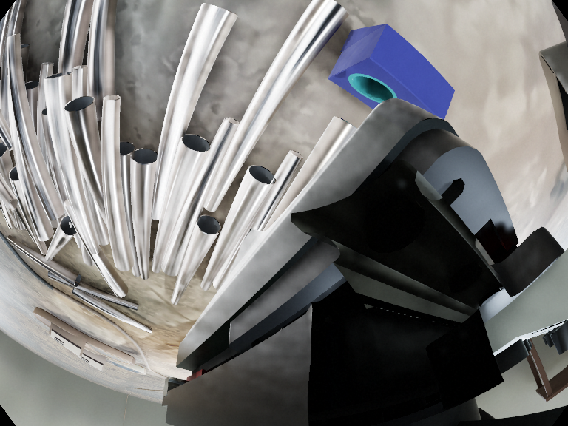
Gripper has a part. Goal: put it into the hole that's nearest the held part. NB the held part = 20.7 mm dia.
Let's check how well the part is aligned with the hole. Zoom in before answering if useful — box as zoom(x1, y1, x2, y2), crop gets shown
zoom(300, 50, 430, 180)
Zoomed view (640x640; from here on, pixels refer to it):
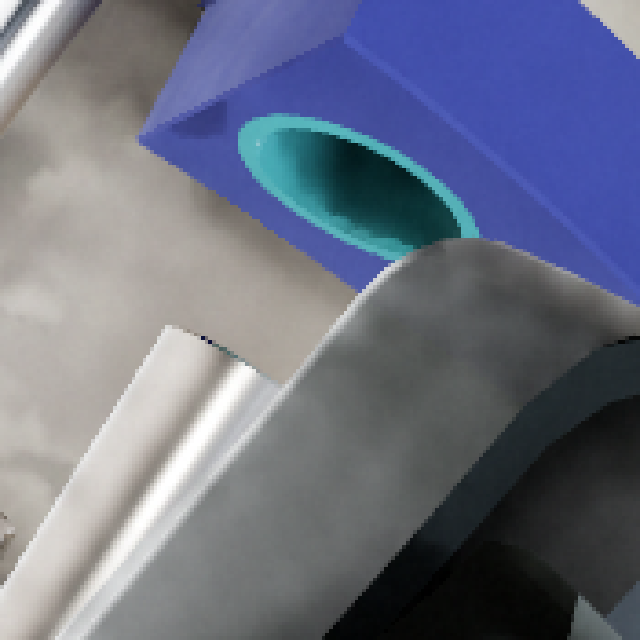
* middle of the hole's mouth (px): [358, 195]
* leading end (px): [257, 386]
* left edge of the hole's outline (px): [256, 145]
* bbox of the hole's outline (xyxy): [257, 128, 460, 257]
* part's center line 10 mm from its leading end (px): [200, 469]
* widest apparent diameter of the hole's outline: 225 px
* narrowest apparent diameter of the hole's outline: 87 px
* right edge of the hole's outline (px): [457, 248]
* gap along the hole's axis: 23.5 mm
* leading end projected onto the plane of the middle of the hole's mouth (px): [354, 191]
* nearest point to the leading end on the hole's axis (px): [262, 390]

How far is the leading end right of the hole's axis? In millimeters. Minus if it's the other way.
-0.5

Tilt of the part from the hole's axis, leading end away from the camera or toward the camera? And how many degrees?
toward, 6°

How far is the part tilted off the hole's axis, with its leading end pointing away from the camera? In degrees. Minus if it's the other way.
-6

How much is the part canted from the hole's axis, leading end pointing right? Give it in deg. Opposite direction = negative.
7

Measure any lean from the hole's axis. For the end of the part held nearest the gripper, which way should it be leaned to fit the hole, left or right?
right
